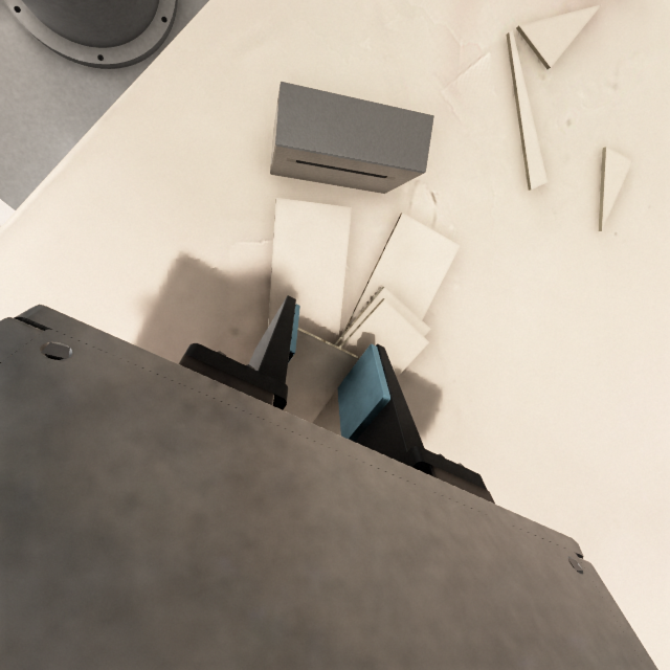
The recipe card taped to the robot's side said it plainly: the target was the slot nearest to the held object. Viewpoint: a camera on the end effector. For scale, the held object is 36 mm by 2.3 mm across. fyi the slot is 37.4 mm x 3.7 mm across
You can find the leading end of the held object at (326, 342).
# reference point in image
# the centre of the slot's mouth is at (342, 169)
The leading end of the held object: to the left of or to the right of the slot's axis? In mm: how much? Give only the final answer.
Right, 1.4 mm
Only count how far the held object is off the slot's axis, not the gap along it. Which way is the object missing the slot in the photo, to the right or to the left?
It's missing it to the right.
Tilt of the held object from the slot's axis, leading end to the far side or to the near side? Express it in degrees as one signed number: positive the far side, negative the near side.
-11.6
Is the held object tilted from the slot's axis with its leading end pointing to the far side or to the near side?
Near side
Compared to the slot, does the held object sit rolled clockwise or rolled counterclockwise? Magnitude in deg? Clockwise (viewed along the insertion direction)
Clockwise, 5.2°
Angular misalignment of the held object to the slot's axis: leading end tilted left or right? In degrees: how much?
Right, 26.2°
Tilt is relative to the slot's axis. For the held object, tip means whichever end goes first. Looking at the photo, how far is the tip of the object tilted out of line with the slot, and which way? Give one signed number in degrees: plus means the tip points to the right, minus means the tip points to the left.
26.2°
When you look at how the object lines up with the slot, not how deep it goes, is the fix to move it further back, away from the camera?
No
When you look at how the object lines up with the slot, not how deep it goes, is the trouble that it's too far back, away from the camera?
Yes
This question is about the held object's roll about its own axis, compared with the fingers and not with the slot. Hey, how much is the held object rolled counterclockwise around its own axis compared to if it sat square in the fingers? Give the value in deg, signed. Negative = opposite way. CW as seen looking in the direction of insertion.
-7.4
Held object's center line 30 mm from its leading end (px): (292, 392)
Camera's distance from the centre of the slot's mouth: 16.5 cm
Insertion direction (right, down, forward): [0.11, -0.98, -0.16]
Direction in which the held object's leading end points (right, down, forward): [0.54, -0.78, -0.31]
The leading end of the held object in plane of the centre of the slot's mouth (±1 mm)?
No
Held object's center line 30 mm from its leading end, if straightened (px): (319, 406)
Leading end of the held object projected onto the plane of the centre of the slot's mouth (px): (345, 172)
